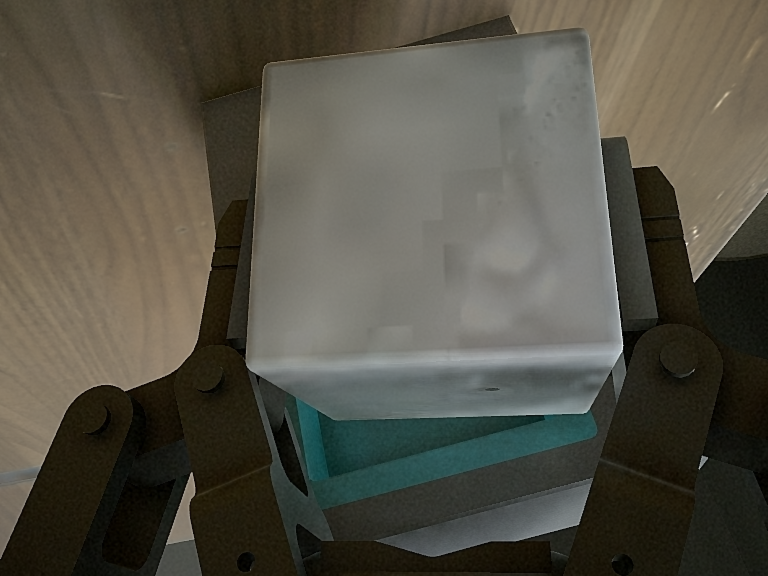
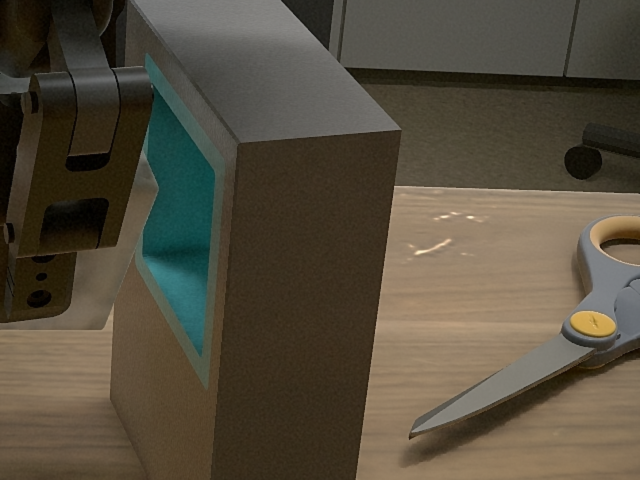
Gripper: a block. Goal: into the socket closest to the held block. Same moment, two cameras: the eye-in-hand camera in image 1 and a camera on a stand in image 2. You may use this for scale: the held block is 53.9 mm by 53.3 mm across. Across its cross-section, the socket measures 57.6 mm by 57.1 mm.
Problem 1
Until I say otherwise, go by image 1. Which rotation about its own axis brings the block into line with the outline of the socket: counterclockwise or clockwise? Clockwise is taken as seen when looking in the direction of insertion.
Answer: Counterclockwise
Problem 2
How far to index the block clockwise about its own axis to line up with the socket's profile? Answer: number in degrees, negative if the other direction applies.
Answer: -14
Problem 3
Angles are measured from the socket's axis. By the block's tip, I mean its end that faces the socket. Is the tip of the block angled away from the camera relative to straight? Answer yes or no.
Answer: yes
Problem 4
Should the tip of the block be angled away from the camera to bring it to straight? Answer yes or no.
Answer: no
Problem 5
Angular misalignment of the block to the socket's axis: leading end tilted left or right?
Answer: Right
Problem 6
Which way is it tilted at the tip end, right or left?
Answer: right
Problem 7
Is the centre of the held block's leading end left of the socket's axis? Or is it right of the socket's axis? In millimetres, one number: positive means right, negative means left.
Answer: 12.9
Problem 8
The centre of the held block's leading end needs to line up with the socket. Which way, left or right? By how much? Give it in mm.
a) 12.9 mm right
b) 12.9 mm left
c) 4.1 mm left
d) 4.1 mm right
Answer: b
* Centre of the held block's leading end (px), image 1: [452, 296]
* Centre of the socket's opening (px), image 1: [405, 337]
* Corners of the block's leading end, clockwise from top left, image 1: [336, 196], [567, 178], [589, 414], [331, 421]
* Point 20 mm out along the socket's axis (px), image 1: [392, 298]
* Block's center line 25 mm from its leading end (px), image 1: [441, 256]
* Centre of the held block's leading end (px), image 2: [106, 196]
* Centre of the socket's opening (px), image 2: [175, 217]
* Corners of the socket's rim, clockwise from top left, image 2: [151, 81], [215, 172], [201, 359], [141, 256]
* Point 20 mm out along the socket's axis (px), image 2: [105, 224]
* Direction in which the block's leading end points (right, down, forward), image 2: [0.87, 0.03, 0.49]
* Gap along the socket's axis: 16.4 mm
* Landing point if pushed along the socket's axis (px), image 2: [162, 191]
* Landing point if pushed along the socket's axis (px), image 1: [458, 329]
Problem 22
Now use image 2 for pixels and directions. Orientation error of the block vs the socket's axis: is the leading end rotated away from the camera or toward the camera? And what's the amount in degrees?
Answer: Away, 8 degrees
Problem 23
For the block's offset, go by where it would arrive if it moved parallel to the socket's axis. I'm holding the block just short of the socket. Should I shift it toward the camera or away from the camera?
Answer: I should shift it toward the camera.
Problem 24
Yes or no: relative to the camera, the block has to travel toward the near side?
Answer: Yes
